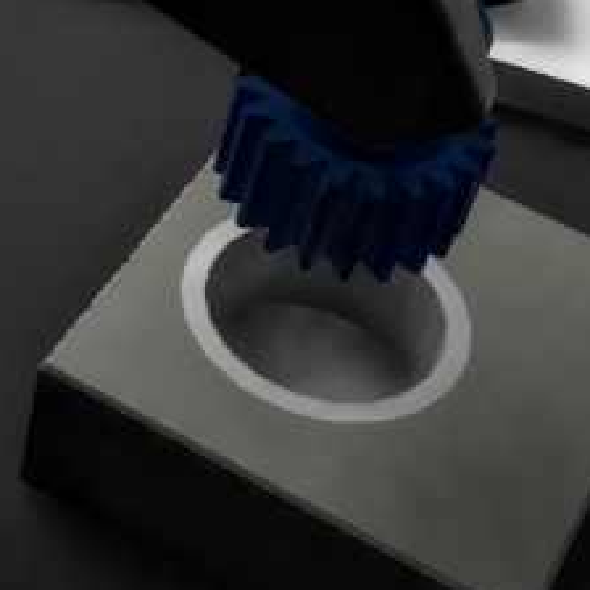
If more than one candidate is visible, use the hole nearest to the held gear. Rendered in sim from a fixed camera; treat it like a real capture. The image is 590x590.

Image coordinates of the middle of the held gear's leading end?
(338, 187)

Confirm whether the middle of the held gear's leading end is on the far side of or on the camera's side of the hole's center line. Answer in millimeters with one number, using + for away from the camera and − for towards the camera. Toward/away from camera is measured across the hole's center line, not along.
-4.8

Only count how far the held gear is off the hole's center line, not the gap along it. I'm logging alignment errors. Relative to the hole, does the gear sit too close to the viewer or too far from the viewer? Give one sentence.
It sits too close to the viewer.

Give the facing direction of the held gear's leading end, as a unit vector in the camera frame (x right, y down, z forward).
[-0.14, 0.72, 0.68]

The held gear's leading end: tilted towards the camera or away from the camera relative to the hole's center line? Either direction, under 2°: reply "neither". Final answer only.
neither

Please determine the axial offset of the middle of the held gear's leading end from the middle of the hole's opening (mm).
19.4 mm

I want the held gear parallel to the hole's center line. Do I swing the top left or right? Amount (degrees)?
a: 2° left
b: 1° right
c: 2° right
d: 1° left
a

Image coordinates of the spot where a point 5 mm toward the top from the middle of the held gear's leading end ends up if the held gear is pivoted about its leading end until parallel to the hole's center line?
(350, 145)

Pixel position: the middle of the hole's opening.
(326, 307)

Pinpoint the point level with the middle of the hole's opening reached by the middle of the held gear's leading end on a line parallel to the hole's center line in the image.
(293, 335)

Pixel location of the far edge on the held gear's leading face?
(363, 108)

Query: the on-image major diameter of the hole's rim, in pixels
249 px

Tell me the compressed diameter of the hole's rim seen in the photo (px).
173 px
